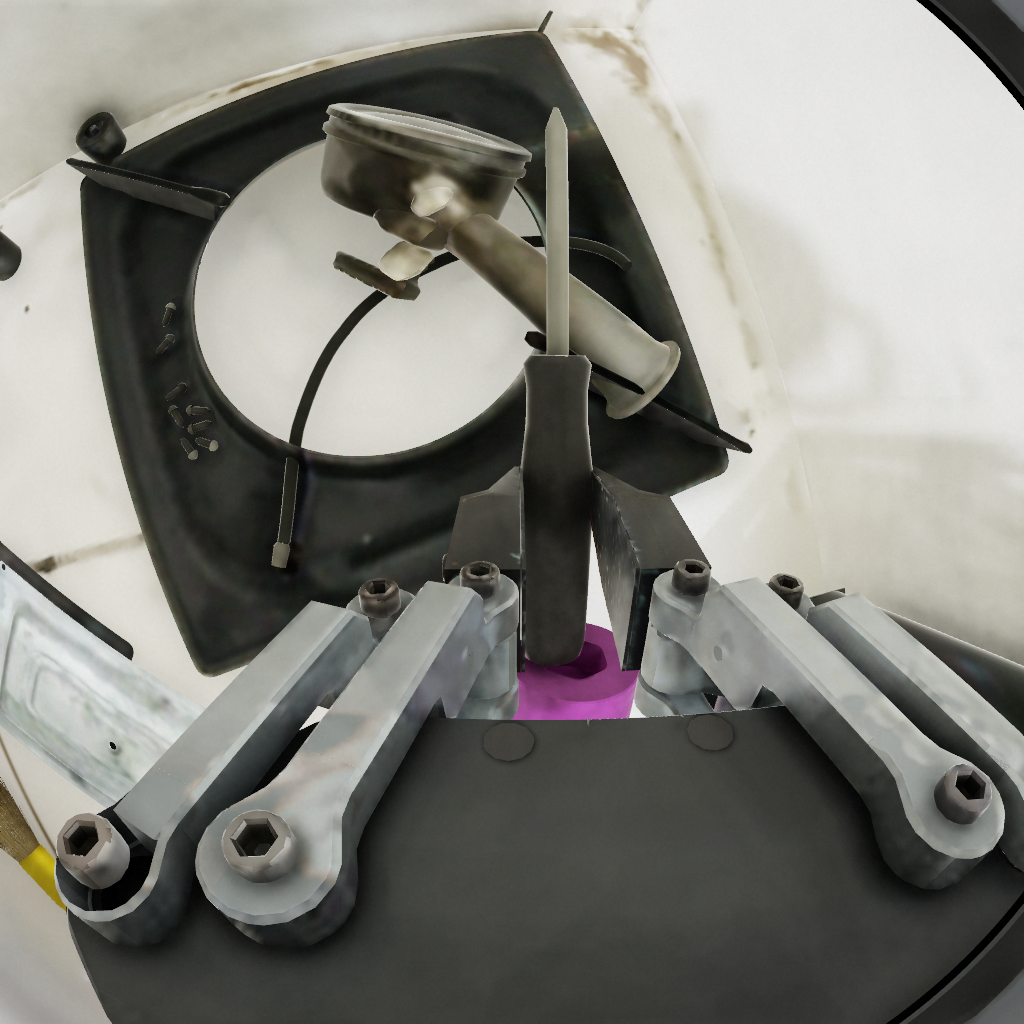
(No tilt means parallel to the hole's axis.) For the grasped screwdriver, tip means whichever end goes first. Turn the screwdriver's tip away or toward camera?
away

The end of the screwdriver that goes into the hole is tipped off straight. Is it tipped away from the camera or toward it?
toward

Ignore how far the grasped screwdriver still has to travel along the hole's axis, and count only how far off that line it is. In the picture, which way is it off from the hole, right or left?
left

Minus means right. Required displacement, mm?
-6.6 mm

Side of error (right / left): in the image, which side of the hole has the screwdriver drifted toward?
Left

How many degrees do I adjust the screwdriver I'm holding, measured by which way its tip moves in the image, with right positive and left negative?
-3.2°
